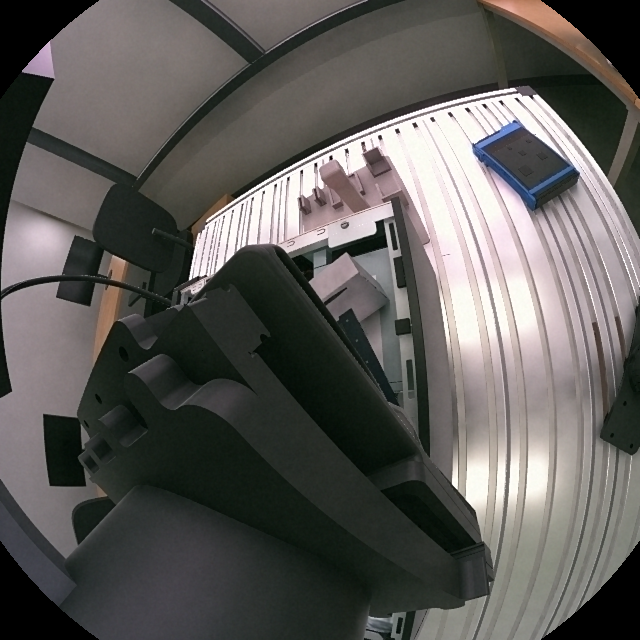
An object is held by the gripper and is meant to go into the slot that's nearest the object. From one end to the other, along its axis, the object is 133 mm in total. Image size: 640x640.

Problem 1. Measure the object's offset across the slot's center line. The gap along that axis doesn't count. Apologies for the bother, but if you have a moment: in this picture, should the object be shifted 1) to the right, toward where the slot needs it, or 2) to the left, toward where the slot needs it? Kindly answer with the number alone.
1
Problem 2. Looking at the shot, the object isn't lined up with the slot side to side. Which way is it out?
Left
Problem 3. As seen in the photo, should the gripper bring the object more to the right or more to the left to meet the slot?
It should bring it more to the right.
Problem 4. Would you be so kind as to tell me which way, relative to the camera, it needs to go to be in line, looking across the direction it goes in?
Toward the camera
